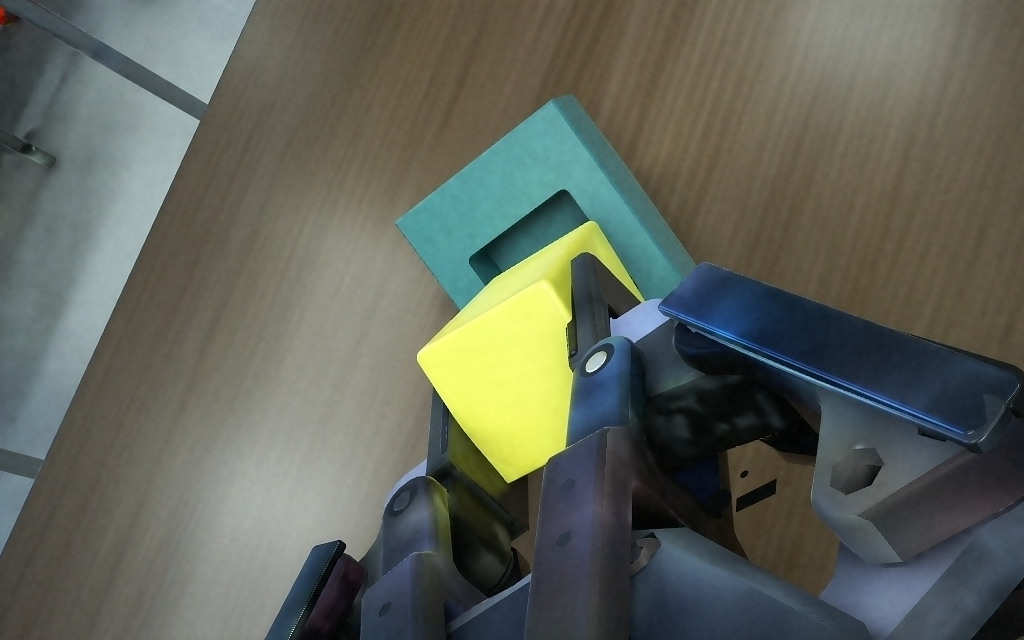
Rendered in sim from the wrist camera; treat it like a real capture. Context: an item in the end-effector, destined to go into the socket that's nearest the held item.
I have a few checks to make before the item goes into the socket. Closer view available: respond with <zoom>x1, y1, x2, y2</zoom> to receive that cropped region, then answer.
<zoom>410, 60, 870, 520</zoom>
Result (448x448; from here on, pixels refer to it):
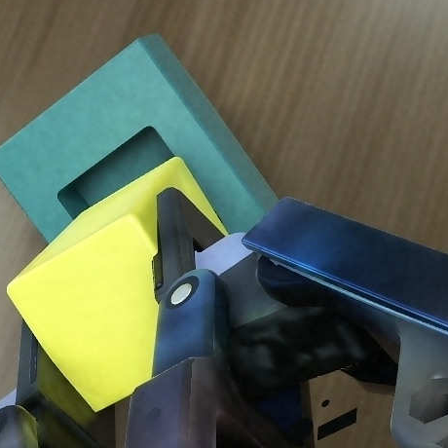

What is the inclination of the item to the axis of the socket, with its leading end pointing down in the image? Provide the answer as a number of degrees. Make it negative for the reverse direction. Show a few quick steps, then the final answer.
Leading end at (160, 236)
50 mm back along its center line: (117, 304)
If it were straight, that would be at (116, 299)
The difference has a component of 4.2 px down in the image
At about 4.96 px/mm, that's 4.2 / 4.96 = 0.8 mm
Its back end leans asin(0.8 / 50) = 1° that way, so its leading end points up in the image
Answer: -1

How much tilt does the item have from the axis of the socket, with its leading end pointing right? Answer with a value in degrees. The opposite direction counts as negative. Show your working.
Leading end at (160, 236)
50 mm back along its center line: (117, 304)
If it were straight, that would be at (116, 299)
The difference has a component of 1.4 px right
At about 5.11 px/mm, that's 1.4 / 5.11 = 0.3 mm
Its back end leans asin(0.3 / 50) = 0° that way
Answer: 0

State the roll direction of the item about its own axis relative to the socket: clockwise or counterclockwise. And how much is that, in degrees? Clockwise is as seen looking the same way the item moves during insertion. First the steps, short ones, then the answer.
Across its leading end, its midline runs from (127, 184) to (192, 288)
Matched to the socket, that would run from (123, 187) to (196, 286)
So it's rolled about 5° clockwise
Answer: 5° clockwise

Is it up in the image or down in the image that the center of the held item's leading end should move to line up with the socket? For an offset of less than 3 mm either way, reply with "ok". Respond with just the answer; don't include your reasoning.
Up

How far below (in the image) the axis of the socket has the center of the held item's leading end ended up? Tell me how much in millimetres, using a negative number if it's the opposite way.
4.4

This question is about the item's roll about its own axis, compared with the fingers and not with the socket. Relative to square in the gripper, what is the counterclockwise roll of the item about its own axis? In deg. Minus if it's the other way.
-6
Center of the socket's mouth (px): (138, 210)
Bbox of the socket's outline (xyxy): [54, 122, 226, 293]
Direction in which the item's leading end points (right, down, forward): [0.22, -0.27, 0.94]
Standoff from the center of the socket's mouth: 8.0 mm
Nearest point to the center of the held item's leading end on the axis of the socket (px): (132, 217)
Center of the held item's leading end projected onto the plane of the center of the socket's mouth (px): (165, 229)
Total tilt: 1°
